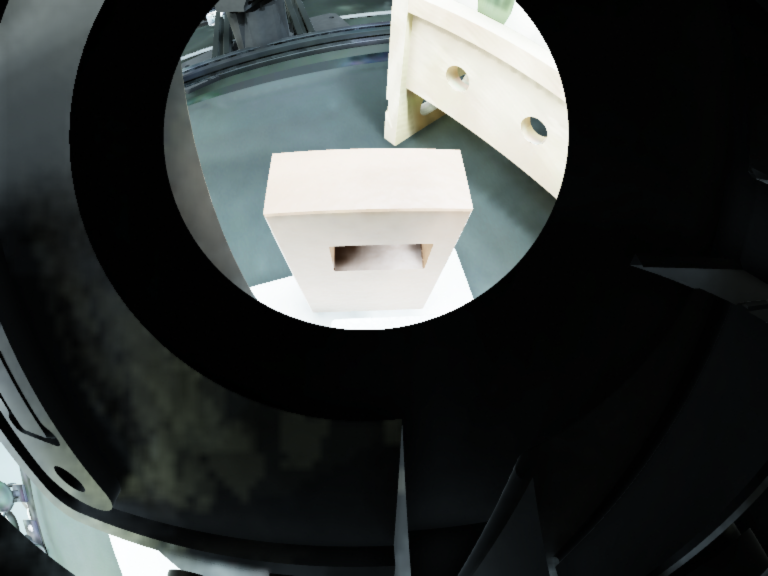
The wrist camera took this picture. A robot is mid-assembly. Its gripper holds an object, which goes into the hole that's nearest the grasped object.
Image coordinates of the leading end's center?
(385, 328)

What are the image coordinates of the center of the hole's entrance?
(380, 258)

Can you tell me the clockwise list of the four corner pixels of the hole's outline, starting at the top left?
(328, 246), (433, 243), (424, 268), (334, 271)

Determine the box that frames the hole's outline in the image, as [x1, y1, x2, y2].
[328, 243, 433, 271]

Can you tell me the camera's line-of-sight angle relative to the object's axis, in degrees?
69

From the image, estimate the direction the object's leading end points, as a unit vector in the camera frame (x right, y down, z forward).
[-0.06, -0.88, 0.47]

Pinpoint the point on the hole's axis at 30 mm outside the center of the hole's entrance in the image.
(384, 333)

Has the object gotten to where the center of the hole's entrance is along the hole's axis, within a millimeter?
No

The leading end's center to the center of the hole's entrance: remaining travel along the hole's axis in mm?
28.8 mm

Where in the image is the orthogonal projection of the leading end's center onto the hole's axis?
(384, 330)

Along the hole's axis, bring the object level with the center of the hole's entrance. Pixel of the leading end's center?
(381, 254)

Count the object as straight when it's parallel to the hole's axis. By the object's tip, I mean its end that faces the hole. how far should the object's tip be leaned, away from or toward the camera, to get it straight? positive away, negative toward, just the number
-8°

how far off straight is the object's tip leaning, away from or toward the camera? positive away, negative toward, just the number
+8°

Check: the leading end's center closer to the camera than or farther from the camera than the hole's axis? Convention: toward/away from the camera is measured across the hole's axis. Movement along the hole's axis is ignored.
Closer

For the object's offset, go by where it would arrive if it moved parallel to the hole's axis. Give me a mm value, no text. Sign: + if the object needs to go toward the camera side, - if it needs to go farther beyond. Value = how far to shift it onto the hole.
-3.4

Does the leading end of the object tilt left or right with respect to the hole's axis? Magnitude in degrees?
1 degree left

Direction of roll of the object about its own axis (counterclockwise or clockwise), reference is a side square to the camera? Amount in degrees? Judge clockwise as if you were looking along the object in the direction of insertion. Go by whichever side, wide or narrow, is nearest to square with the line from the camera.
2 degrees clockwise

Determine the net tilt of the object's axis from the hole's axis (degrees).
8
